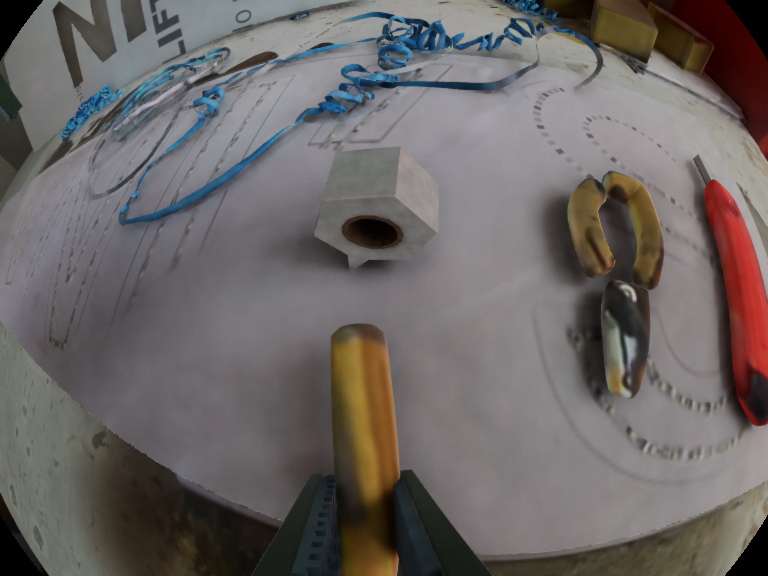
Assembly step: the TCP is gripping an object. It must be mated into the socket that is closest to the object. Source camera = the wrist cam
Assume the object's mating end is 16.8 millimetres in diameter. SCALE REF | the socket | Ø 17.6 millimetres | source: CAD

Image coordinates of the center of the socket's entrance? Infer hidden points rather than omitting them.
(372, 233)
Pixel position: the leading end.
(358, 327)
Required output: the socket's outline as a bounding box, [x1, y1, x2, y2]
[347, 218, 397, 246]
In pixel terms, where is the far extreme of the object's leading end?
(358, 332)
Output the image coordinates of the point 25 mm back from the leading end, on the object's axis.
(360, 414)
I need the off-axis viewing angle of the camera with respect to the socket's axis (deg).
58
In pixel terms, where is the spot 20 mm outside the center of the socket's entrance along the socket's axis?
(364, 287)
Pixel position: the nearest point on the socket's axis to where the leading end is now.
(358, 329)
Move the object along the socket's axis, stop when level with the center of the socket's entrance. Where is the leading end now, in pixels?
(372, 229)
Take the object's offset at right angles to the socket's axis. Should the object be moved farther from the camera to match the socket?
Yes
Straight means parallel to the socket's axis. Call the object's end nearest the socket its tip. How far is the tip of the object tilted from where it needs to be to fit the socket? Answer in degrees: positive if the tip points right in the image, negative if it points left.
-8°
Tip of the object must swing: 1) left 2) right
2
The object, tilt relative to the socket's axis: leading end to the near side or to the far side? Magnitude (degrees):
1° to the near side
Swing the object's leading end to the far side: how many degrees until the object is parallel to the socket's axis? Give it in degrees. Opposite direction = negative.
1
